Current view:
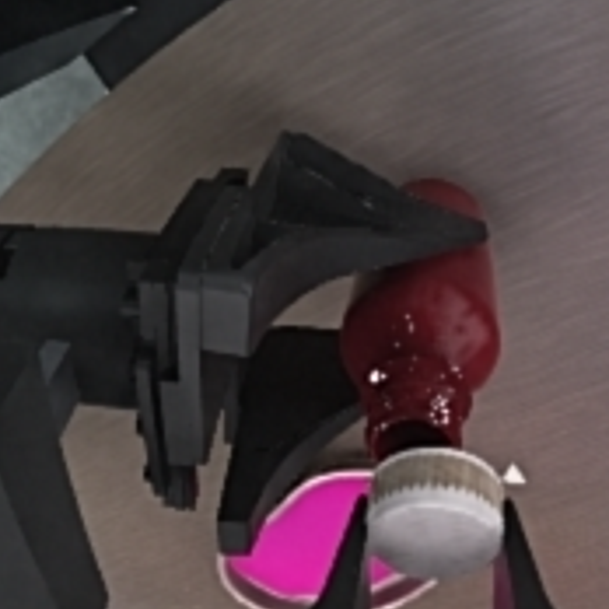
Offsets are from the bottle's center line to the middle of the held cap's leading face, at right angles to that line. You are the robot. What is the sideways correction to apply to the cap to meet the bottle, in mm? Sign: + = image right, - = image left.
-6.1 mm

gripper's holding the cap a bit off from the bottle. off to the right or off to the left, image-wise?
to the right

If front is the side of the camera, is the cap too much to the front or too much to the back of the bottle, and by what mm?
Too much to the front, 14.7 mm.
